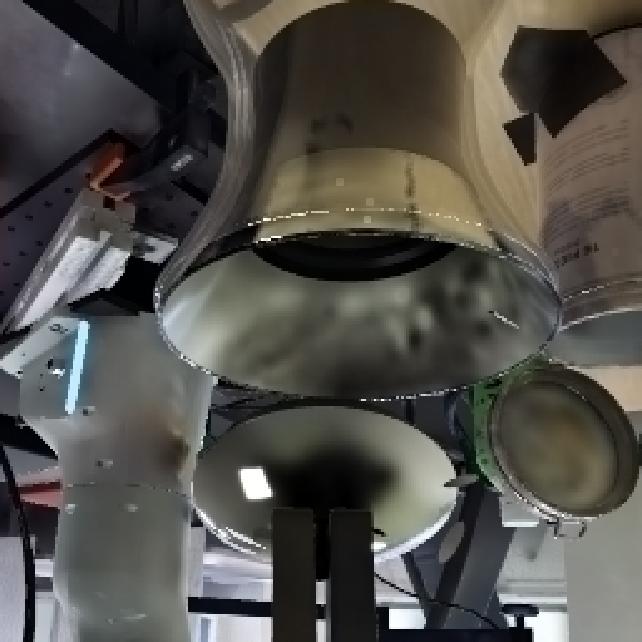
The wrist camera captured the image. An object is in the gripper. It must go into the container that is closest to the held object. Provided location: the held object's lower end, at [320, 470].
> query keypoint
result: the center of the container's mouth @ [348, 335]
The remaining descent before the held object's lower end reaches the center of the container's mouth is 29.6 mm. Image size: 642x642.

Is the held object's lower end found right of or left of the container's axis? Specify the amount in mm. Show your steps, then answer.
Leading end at [320, 470], container at [348, 335]
Gap along the axis ≈ 29.6 mm
Pushed straight in, it lands at [322, 333]
Its miss has a component of 25.7 px left
Scale that way ≈ 4.79 px/mm
Offset = 25.7 / 4.79 = 5.4 mm
Answer: 5.4 mm left
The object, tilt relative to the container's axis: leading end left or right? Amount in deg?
1 degree left
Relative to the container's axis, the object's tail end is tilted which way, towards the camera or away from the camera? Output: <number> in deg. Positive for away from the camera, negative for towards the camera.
-26
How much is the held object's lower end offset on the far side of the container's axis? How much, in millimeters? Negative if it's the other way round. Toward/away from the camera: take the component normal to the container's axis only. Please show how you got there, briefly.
Leading end at [320, 470], container at [348, 335]
Gap along the axis ≈ 29.6 mm
Pushed straight in, it lands at [322, 333]
Its miss has a component of 1.8 px towards the camera
Scale that way ≈ 1.95 px/mm
Offset = 1.8 / 1.95 = 0.9 mm
Answer: -0.9
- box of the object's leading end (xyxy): [211, 391, 434, 532]
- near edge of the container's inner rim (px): [353, 233]
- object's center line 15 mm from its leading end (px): [320, 532]
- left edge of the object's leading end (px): [211, 470]
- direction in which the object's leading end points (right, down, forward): [0.08, -0.75, 0.65]
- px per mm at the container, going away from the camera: 1.9
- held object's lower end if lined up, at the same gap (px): [347, 471]
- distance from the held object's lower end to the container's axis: 5.4 mm
